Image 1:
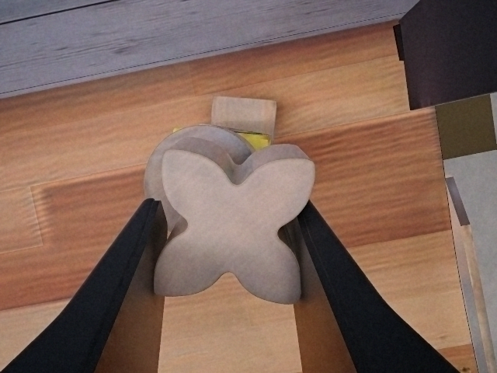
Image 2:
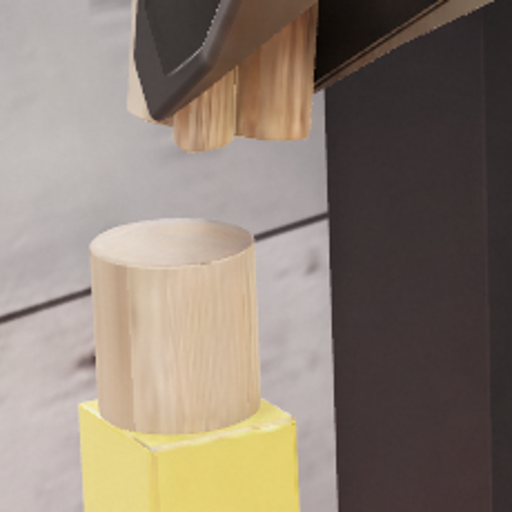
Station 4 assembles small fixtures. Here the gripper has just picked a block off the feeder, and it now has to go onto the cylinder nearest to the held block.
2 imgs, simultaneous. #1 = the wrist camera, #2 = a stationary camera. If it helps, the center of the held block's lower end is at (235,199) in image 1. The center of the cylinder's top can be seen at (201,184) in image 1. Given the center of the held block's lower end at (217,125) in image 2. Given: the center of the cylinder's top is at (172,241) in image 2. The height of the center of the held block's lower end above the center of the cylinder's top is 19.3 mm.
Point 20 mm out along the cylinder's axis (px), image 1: (189,192)
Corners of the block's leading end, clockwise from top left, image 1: (177,135), (301,144), (290,261), (171,252)
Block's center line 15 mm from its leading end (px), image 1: (233,216)
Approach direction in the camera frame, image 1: [0.05, -0.08, 1.00]
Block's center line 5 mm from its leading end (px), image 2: (219,97)
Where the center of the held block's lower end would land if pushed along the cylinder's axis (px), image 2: (222,233)
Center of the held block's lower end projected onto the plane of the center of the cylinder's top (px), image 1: (240,191)
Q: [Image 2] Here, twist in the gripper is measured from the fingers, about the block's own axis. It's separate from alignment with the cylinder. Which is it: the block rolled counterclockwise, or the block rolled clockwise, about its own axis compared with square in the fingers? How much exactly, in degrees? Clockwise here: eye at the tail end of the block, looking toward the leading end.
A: 5 degrees clockwise
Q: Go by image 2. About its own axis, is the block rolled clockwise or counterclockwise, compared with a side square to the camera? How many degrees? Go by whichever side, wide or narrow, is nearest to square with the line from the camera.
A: 29 degrees counterclockwise
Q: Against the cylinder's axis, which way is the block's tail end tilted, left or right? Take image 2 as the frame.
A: Right
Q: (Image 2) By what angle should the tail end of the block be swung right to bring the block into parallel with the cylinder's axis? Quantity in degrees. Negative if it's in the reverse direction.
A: -5
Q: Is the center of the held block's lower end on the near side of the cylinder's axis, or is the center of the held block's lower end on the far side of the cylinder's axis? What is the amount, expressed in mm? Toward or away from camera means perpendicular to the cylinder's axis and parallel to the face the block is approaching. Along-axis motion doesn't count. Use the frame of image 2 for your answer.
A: 3.6 mm to the far side
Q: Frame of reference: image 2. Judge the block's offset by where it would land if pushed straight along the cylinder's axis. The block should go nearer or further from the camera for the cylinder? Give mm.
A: Nearer, 3.6 mm.
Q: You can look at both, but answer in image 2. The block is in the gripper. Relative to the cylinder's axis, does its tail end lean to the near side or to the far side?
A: Near side
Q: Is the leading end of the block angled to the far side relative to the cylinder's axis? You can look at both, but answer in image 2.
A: Yes
